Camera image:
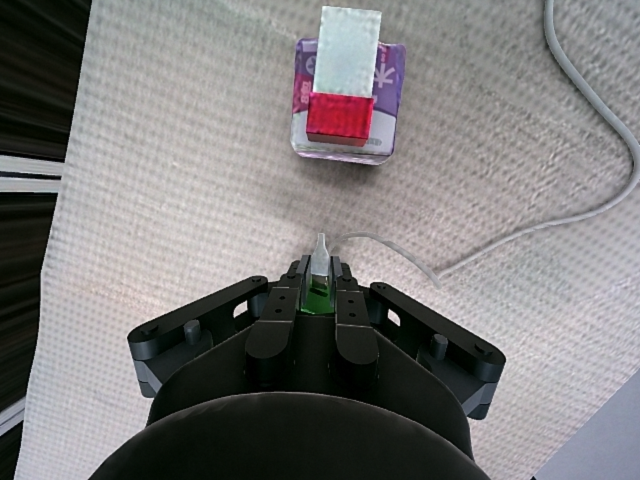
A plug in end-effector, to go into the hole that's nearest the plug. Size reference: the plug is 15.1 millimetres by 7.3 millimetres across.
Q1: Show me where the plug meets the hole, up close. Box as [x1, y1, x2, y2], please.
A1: [280, 220, 390, 330]
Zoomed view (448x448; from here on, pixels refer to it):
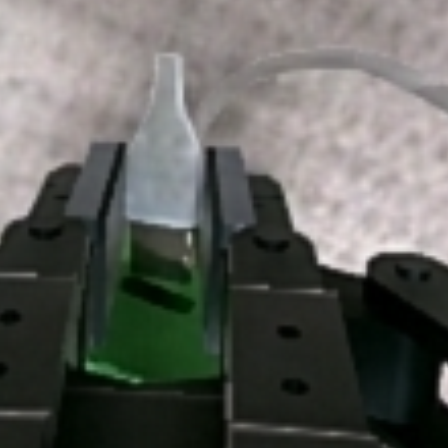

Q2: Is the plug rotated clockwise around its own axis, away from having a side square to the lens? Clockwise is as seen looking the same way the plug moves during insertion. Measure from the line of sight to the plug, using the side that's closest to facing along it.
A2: yes

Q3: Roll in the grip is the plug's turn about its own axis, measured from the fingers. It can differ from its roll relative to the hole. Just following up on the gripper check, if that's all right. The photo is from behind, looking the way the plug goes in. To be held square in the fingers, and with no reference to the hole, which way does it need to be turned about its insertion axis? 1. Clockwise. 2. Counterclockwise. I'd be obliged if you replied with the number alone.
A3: 2

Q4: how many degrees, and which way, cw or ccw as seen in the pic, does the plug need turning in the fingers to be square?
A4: 18° ccw
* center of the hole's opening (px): (155, 294)
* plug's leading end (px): (161, 276)
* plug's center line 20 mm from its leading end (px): (164, 179)
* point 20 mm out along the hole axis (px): (182, 203)
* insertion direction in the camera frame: [-0.27, 0.94, 0.22]
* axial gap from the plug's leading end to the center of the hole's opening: 5.0 mm
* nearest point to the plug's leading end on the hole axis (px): (162, 272)
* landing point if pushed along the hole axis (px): (155, 299)
